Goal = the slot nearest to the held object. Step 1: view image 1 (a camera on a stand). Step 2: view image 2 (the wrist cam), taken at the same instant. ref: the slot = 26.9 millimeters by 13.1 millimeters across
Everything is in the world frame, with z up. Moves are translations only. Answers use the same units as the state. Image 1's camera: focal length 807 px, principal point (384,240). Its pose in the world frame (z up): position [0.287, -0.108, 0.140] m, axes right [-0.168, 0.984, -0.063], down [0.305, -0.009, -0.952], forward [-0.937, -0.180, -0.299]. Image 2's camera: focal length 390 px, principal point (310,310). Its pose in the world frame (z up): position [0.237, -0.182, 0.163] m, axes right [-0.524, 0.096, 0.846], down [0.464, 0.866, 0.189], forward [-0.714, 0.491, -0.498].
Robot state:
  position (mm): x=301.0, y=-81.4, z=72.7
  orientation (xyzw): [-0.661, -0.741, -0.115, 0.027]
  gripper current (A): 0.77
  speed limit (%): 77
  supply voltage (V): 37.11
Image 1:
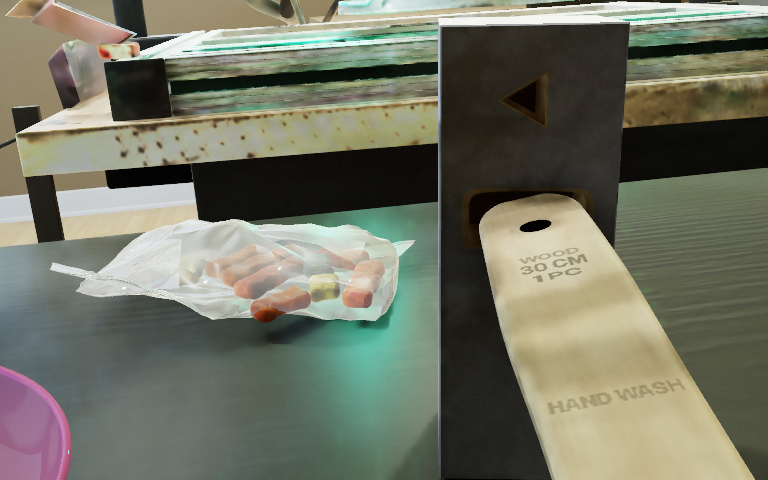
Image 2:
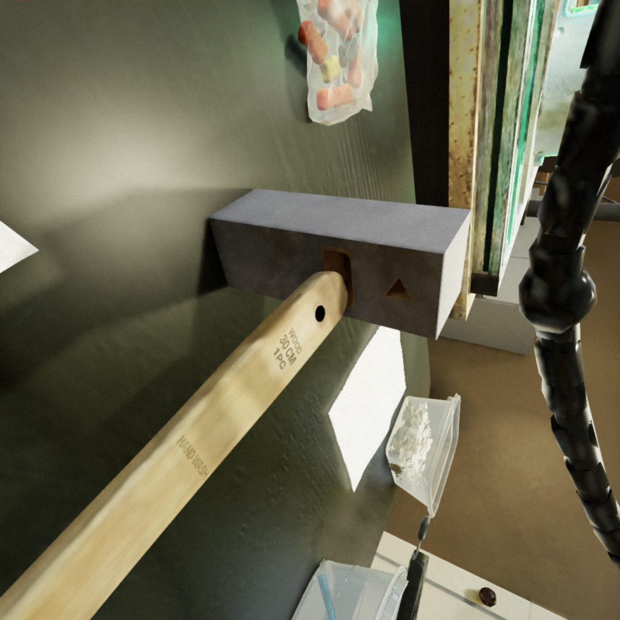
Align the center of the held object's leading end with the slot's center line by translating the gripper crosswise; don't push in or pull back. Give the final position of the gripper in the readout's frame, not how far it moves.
x=300.9, y=-80.3, z=69.8
